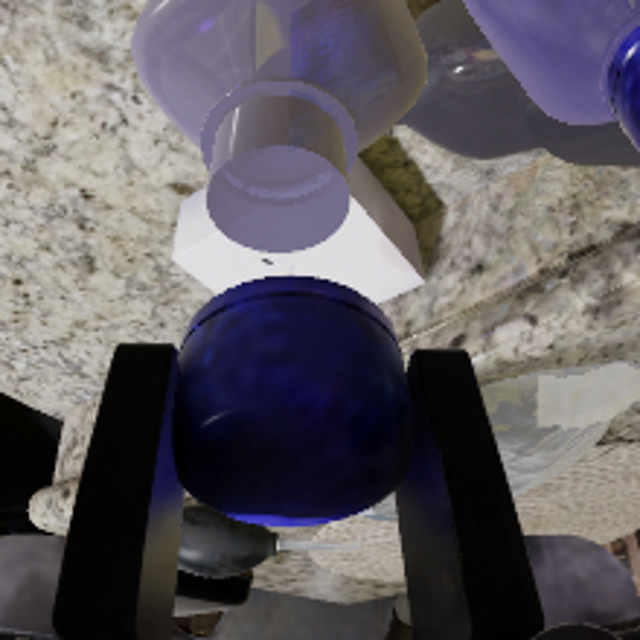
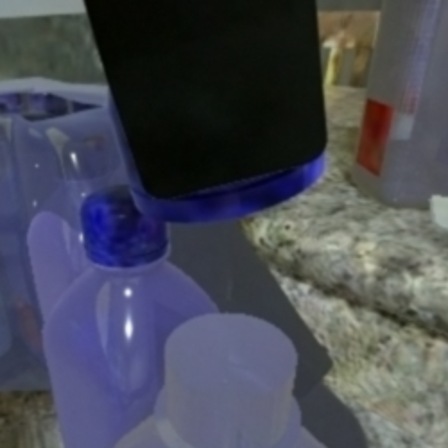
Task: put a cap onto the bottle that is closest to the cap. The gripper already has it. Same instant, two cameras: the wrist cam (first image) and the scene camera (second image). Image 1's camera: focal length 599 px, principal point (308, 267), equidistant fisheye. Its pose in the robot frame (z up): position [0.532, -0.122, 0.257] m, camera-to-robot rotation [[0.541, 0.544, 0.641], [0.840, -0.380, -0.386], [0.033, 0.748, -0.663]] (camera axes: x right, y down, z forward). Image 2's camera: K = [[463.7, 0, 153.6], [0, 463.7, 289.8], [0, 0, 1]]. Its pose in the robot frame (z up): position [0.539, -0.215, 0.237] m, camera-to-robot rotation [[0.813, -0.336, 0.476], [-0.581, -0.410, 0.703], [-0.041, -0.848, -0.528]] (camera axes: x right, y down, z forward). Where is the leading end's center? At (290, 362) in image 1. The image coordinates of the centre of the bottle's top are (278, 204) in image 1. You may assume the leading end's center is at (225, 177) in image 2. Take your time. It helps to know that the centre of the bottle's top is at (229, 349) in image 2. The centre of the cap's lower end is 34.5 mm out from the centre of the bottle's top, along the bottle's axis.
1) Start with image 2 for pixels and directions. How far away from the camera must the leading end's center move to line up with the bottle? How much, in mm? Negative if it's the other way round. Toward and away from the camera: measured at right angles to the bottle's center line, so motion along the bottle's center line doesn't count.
-1.3
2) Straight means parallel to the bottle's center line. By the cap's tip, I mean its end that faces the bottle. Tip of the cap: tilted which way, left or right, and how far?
12° to the right
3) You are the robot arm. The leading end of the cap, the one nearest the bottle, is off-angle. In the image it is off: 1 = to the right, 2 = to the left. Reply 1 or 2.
1
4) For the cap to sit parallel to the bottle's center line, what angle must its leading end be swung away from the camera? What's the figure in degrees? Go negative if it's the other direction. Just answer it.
-3
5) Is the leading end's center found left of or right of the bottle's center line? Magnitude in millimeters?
2.1 mm left
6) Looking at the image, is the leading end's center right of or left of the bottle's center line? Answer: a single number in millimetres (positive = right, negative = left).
-2.1
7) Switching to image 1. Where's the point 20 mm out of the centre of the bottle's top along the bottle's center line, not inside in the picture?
(278, 290)
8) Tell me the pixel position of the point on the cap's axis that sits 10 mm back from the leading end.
(290, 417)
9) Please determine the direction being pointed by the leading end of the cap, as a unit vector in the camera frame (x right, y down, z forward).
[-0.03, -0.59, 0.81]
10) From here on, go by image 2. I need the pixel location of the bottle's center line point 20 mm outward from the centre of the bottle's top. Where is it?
(234, 261)
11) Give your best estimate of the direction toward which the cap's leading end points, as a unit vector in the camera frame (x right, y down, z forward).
[0.26, 0.81, 0.52]
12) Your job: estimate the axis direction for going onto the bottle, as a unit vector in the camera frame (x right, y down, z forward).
[0.04, 0.85, 0.53]
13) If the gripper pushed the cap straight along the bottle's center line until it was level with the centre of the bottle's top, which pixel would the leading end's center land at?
(218, 345)
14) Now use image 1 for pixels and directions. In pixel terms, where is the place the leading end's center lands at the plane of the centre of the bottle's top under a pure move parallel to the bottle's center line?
(287, 196)
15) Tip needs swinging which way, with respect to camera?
Toward the camera.
